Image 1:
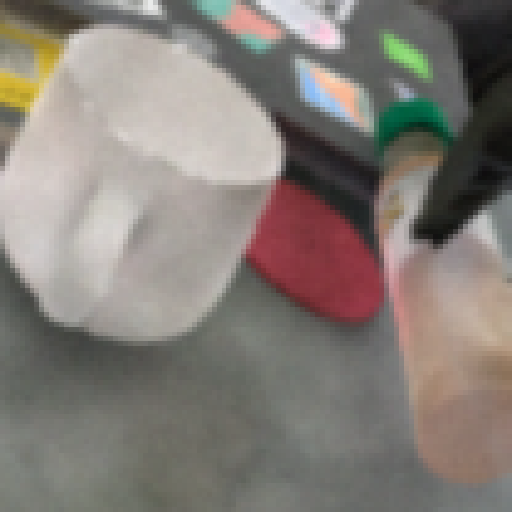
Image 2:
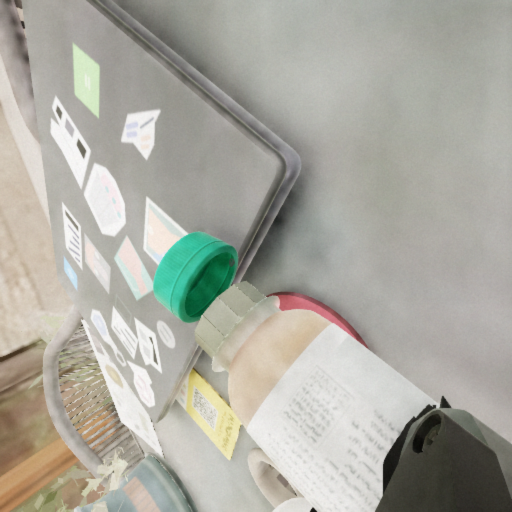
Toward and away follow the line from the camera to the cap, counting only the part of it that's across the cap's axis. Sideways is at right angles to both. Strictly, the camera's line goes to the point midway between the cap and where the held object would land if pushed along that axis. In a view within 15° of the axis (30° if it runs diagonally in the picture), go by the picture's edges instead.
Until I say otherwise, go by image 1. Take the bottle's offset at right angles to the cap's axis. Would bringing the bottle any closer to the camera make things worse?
Yes
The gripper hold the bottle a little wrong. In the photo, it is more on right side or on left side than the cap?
Left side
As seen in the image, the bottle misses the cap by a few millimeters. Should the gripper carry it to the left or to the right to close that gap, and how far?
To the right, 2.2 mm
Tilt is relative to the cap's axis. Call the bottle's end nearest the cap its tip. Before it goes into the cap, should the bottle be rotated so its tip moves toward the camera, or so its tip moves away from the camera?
It should be rotated so its tip moves toward the camera.
